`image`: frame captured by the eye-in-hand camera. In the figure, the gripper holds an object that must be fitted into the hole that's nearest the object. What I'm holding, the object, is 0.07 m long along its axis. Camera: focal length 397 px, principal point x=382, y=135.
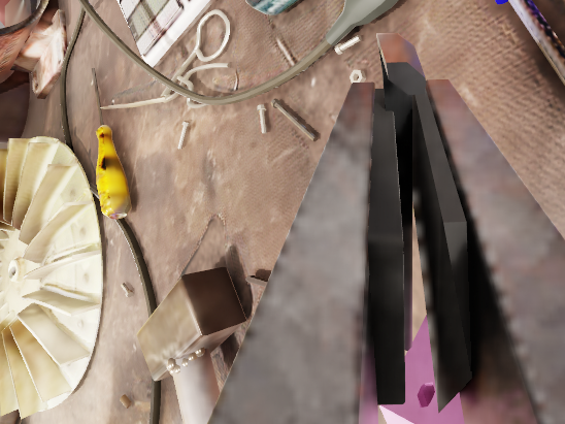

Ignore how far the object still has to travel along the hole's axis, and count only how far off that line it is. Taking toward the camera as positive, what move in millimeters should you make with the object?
0.7 mm
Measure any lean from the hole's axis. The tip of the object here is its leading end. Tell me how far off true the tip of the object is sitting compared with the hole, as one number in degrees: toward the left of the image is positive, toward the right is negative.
10°
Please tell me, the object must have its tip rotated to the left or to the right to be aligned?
To the right.
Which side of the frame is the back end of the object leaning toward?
Right
